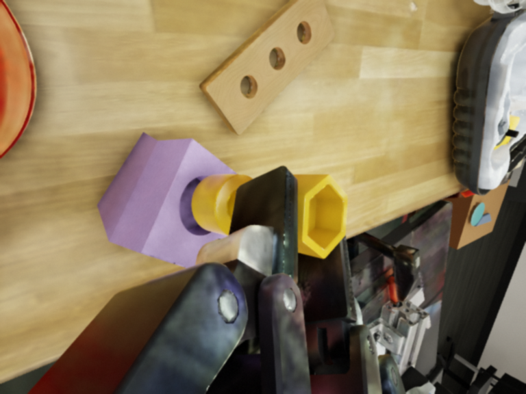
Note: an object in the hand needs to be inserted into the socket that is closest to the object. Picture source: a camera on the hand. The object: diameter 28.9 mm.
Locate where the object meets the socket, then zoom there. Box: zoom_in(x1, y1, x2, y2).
zoom_in(130, 100, 390, 360)
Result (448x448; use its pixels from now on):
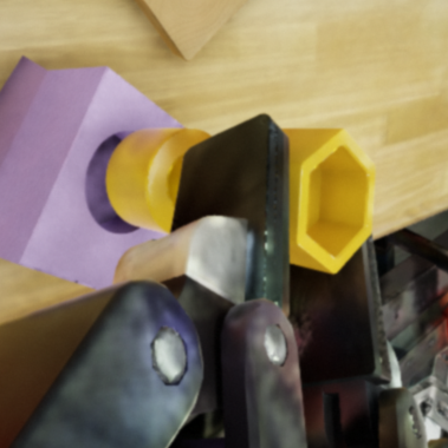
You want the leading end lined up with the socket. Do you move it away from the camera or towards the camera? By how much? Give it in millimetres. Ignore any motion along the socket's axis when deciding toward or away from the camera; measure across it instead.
Towards, 2.1 mm
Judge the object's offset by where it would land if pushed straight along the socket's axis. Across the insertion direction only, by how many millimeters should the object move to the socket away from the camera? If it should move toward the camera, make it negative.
-2.1 mm
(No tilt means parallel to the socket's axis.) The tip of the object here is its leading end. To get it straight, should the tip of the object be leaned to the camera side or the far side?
Lean it 9° to the camera side.
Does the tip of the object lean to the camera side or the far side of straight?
It leans to the far side, by 9°.
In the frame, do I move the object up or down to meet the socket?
down
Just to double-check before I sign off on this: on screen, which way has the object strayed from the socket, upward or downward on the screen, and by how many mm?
Upward, 2.2 mm
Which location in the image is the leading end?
[149, 177]
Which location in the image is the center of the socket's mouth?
[128, 182]
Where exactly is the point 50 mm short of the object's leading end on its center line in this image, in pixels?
[278, 194]
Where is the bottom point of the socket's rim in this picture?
[120, 234]
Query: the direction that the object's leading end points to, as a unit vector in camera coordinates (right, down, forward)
[-0.68, -0.06, 0.73]
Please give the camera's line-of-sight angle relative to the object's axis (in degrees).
34°
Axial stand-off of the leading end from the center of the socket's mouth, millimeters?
6.4 mm
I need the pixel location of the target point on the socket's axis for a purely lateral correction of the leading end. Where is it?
[142, 184]
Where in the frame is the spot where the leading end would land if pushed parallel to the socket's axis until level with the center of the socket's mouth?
[134, 175]
